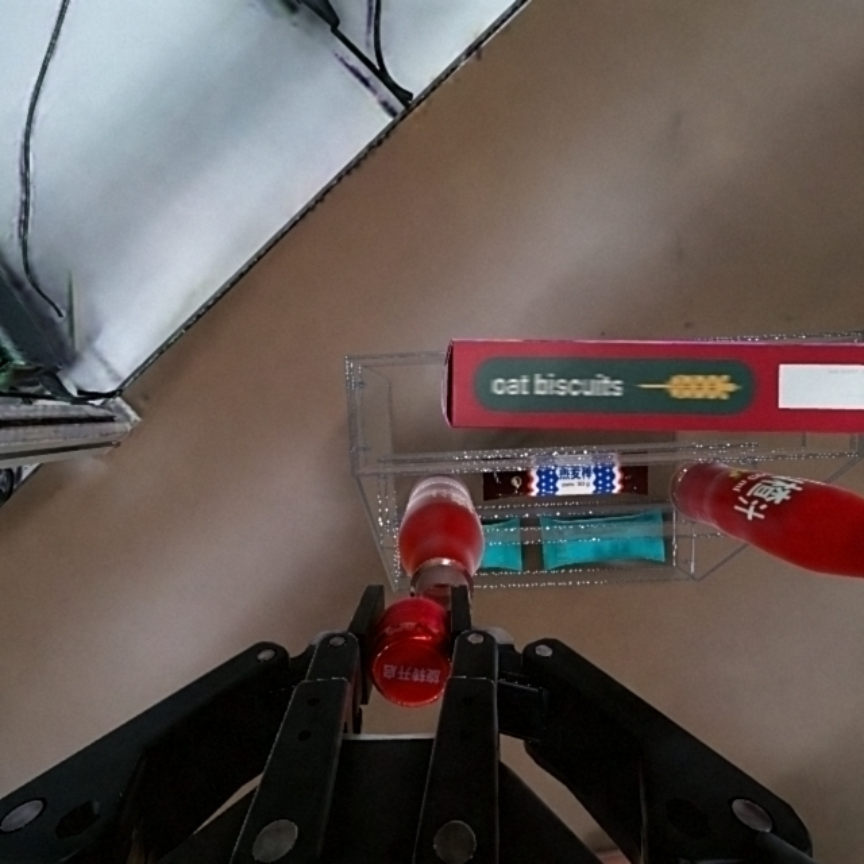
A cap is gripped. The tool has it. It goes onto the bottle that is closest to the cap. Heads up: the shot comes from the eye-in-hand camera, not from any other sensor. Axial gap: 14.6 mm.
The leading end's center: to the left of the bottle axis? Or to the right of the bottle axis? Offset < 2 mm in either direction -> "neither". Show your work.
Leading end at (415, 631), bottle at (442, 610)
Gap along the axis ≈ 14.6 mm
Pushed straight on, it lands at (417, 609)
Its miss has a component of 24.8 px to the left
Scale that way ≈ 2.49 px/mm
Offset = 24.8 / 2.49 = 10.0 mm
Answer: left
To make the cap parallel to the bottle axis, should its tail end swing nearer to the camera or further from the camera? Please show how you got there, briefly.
Leading end at (415, 631)
10 mm back along its center line: (413, 652)
If it were straight, that would be at (413, 649)
The difference has a component of 2.8 px further from the camera
At about 2.84 px/mm, that's 2.8 / 2.84 = 1.0 mm
Its tail end leans asin(1.0 / 10) = 6° that way, so its leading end points nearer to the camera
Answer: nearer
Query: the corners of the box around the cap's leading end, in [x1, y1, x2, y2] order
[376, 596, 453, 665]
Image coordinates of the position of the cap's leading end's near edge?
(416, 596)
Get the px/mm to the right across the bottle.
2.5
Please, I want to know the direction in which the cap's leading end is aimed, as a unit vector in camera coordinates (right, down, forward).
[0.01, -0.17, 0.99]
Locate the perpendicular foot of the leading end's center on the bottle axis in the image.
(442, 632)
